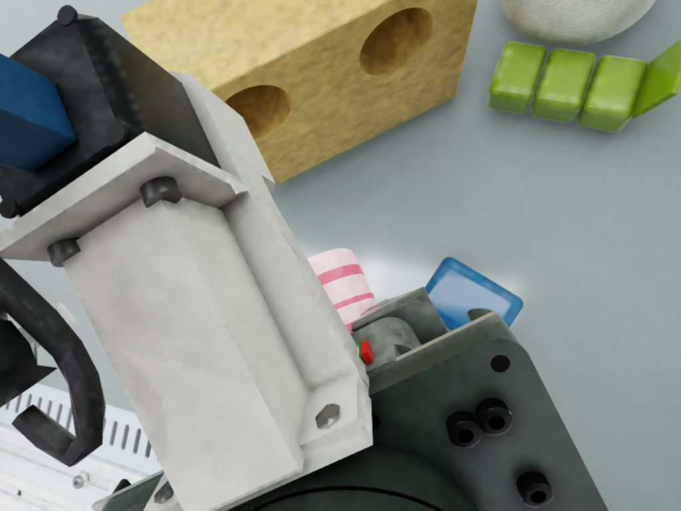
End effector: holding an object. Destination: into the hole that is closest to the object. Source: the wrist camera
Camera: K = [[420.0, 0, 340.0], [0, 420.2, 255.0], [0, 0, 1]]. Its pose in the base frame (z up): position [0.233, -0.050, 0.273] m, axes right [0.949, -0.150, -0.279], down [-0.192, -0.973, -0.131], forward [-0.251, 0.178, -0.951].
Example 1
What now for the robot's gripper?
It's lined up and straight, so push it straight in.
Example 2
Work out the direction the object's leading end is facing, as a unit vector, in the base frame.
[-0.28, 0.96, -0.02]
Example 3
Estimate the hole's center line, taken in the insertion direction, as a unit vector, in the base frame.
[-0.29, 0.96, 0.00]
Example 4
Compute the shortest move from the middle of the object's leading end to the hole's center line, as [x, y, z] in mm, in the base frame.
[2.0, 0.6, 1.2]
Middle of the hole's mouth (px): (253,115)
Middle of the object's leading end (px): (317,263)
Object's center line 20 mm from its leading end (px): (336,305)
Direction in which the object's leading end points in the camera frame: [-0.40, -0.88, 0.26]
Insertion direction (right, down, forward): [-0.42, -0.88, 0.24]
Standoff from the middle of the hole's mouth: 78.8 mm
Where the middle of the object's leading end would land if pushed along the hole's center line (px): (251,118)
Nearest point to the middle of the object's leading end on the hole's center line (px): (321,261)
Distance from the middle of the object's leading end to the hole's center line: 2.4 mm
